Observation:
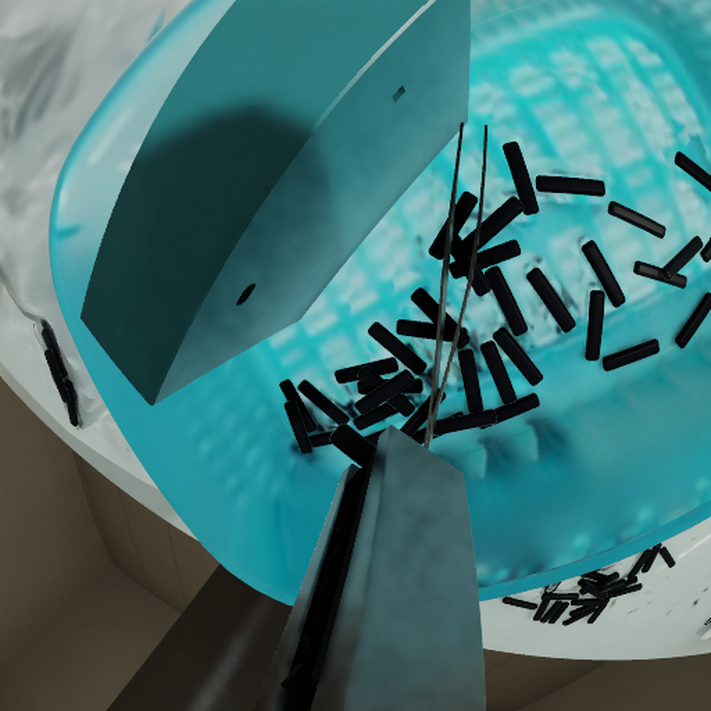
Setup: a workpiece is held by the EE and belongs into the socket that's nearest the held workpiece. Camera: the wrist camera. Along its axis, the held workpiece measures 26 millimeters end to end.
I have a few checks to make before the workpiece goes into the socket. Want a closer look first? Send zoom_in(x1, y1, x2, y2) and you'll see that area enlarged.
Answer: zoom_in(170, 190, 420, 440)
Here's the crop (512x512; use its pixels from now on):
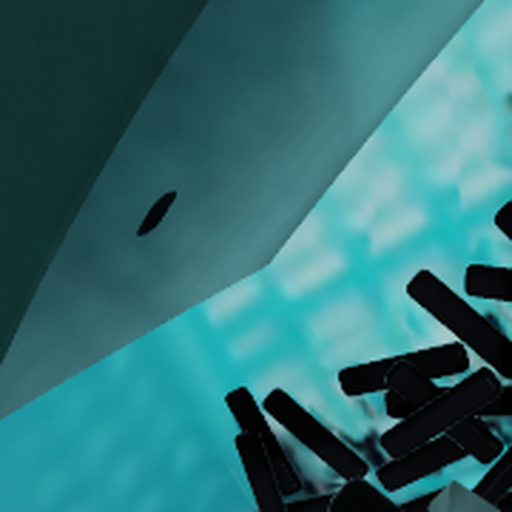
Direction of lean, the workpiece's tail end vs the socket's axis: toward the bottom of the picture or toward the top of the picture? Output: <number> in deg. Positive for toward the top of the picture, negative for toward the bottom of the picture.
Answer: 3
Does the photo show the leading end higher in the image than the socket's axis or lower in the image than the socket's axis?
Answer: Lower
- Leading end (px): [338, 490]
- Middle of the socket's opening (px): [156, 213]
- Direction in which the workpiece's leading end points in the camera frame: [-0.77, -0.63, 0.04]
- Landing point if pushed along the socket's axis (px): [103, 270]
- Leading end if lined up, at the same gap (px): [392, 431]
